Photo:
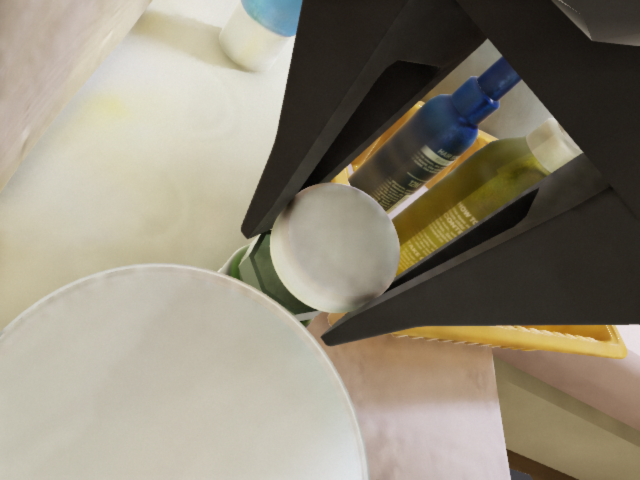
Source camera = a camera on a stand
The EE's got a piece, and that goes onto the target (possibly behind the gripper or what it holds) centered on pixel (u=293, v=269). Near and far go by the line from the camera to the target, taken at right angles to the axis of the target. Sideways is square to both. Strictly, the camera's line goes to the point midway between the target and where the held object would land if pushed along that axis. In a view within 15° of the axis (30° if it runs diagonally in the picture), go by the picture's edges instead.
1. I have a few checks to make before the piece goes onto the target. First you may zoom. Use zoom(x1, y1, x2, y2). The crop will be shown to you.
zoom(240, 210, 440, 410)
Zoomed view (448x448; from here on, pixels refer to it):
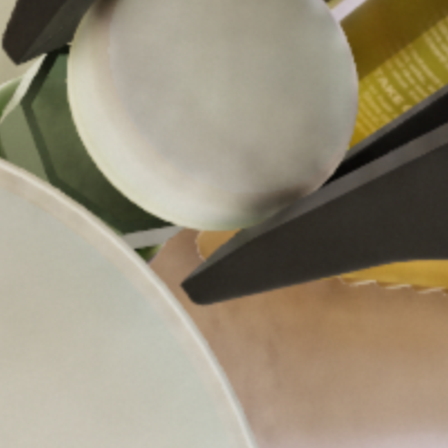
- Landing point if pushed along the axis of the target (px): [142, 144]
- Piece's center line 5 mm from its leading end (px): [219, 78]
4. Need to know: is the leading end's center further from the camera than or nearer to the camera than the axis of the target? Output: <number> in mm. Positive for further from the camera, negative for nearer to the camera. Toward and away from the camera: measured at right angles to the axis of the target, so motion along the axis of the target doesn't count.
2
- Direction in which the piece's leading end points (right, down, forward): [-0.39, 0.38, 0.84]
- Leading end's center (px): [201, 94]
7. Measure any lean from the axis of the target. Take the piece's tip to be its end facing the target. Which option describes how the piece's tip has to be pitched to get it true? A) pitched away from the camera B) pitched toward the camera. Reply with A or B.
B
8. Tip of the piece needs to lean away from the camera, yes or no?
No
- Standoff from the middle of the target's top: 12 mm
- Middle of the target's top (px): [120, 133]
